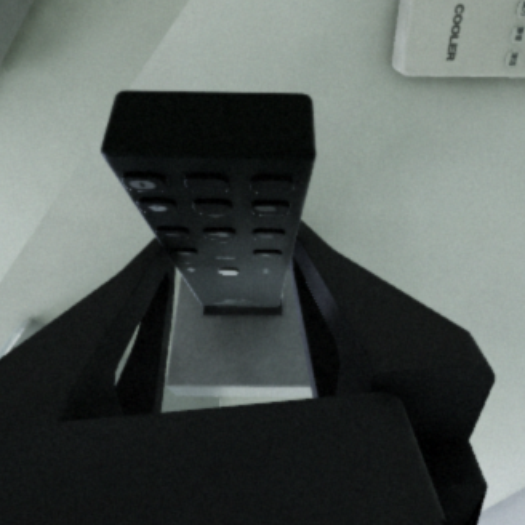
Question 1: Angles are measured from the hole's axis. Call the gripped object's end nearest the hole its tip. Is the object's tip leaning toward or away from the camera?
It's leaning away from the camera.
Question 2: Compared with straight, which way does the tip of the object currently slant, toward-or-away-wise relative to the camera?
Away from the camera
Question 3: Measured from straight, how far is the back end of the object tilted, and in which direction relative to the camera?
8°, toward the camera
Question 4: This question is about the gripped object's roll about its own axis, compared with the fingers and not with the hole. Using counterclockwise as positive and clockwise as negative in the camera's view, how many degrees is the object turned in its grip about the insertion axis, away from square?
-6°
